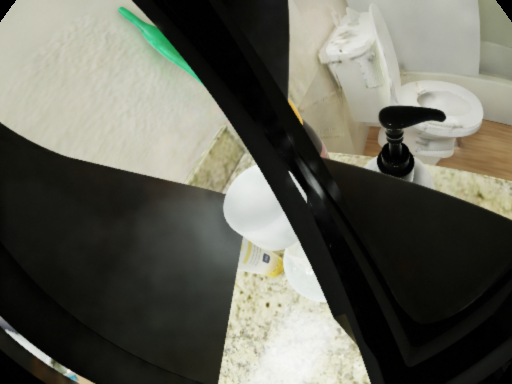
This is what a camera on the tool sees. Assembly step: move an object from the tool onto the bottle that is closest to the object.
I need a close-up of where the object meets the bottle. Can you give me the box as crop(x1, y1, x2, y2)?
crop(220, 160, 340, 280)
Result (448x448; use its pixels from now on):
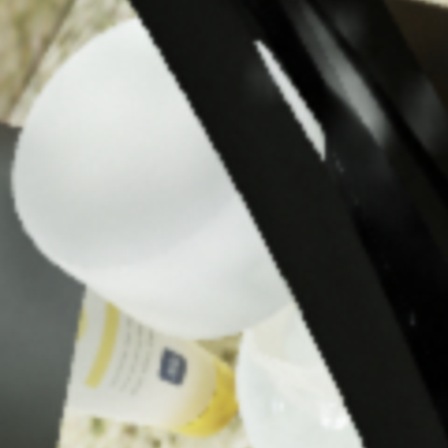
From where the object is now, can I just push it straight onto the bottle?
Yes. It's lined up and straight, so push it straight on.
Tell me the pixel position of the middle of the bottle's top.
(308, 299)
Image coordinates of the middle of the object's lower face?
(217, 213)
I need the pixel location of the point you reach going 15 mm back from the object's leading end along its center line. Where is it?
(150, 146)
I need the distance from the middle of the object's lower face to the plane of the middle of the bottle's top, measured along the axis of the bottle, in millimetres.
31.0 mm
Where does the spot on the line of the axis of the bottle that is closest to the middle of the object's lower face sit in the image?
(214, 209)
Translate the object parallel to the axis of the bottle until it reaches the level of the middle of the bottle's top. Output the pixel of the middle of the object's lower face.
(311, 301)
